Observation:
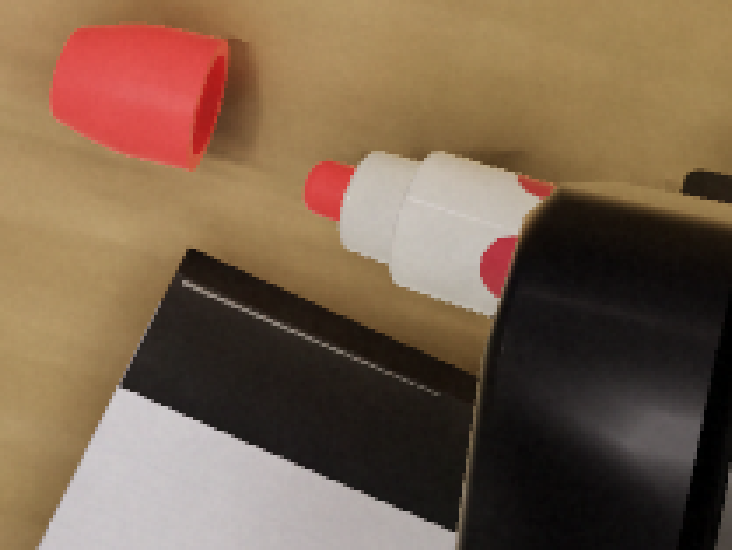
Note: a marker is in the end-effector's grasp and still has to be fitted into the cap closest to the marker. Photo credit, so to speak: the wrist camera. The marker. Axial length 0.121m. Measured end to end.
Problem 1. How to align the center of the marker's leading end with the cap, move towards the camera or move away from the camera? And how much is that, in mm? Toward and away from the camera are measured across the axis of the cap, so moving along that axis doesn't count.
Unclear from this view: probably between 4.0 mm towards and 6.0 mm away. A closer look or another angle would help.
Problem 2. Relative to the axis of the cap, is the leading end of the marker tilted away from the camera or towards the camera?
away
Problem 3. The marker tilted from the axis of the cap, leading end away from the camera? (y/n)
yes
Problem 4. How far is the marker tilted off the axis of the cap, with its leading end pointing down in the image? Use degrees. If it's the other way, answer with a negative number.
-4
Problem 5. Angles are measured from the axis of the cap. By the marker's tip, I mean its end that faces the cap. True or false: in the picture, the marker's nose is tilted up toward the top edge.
True
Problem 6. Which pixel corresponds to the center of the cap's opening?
[208, 104]
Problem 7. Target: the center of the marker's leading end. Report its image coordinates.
[310, 183]
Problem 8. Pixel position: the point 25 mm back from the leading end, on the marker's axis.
[493, 240]
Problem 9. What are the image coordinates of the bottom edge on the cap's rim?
[195, 156]
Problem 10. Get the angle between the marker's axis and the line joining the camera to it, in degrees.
67°
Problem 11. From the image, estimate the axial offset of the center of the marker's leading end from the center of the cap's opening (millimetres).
15.7 mm
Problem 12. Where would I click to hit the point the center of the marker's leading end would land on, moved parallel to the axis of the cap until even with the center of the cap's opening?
[190, 155]
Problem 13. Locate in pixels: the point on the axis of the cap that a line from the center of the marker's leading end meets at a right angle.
[325, 131]
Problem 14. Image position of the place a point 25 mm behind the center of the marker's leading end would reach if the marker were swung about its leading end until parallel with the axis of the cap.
[503, 226]
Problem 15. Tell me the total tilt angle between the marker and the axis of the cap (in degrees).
18°
